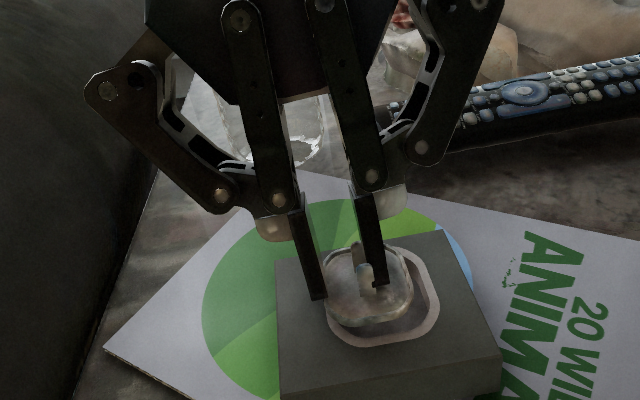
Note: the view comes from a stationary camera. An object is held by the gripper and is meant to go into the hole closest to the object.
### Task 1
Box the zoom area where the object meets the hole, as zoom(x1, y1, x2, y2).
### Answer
zoom(260, 160, 500, 400)
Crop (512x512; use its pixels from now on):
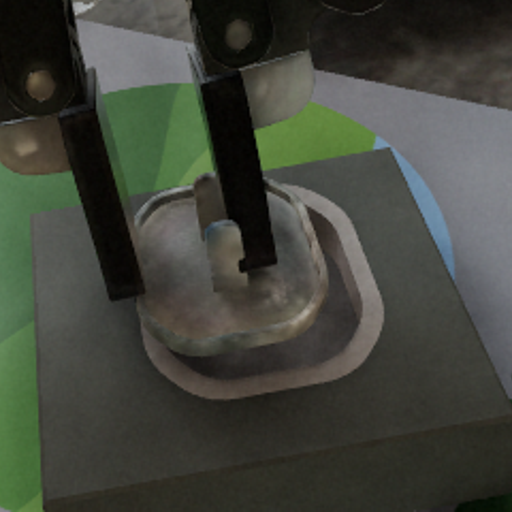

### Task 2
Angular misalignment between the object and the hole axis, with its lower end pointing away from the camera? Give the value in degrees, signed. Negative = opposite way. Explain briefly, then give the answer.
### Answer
If it were straight, the object would be seen about 43° from end-on
It's seen about 43° from end-on
Its tail end leans 43 - 43 = 0°
Answer: 0

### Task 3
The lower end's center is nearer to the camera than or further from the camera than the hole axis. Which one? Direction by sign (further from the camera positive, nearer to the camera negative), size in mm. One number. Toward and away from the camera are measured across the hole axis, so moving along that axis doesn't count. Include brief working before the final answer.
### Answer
Lower end at (225, 266), hole at (251, 281)
Gap along the axis ≈ 7.0 mm
Pushed straight in, it lands at (228, 292)
Its miss has a component of 7.8 px nearer to the camera
Scale that way ≈ 4.08 px/mm
Offset = 7.8 / 4.08 = 1.9 mm
Answer: -1.9
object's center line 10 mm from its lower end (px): (218, 227)
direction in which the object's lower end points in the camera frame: [0.16, 0.79, 0.59]
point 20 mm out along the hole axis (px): (242, 204)
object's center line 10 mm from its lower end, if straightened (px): (219, 227)
